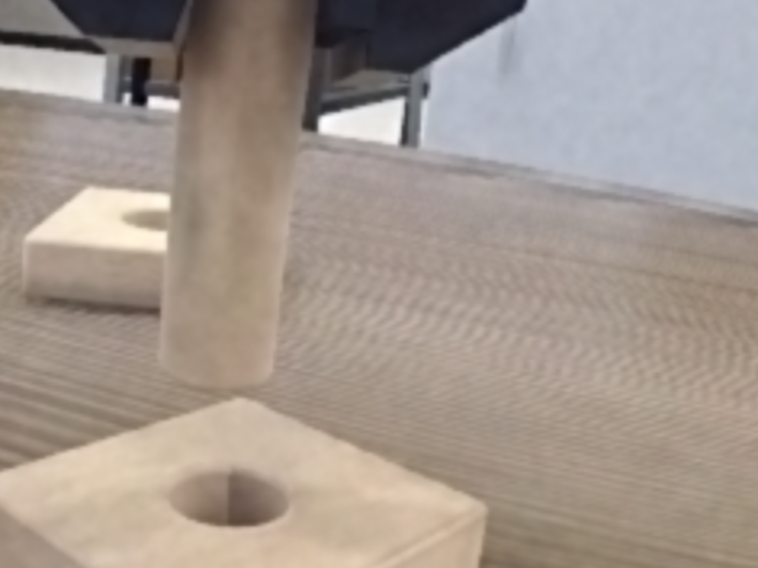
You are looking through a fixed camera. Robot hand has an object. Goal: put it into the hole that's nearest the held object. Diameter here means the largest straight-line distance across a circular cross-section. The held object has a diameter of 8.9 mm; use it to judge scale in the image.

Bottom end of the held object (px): (215, 369)
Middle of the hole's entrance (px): (229, 492)
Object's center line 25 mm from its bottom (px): (248, 48)
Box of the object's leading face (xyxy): [158, 345, 271, 397]
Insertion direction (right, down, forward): [-0.15, 0.94, 0.30]
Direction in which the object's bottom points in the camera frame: [-0.18, 0.91, 0.37]
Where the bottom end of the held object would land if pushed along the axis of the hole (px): (209, 473)
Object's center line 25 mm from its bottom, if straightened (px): (243, 45)
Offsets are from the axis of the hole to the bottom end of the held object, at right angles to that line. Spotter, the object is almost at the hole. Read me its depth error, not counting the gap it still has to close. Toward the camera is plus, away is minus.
-3 mm
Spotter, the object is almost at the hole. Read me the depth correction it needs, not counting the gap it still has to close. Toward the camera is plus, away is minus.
+3 mm
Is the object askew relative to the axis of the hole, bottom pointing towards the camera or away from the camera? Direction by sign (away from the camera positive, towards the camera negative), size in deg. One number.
+5
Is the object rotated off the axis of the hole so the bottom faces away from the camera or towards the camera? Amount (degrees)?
Away, 5 deg
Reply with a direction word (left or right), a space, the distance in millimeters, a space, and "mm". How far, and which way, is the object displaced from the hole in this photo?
left 2 mm
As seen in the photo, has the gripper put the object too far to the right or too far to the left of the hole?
It has put it too far to the left.
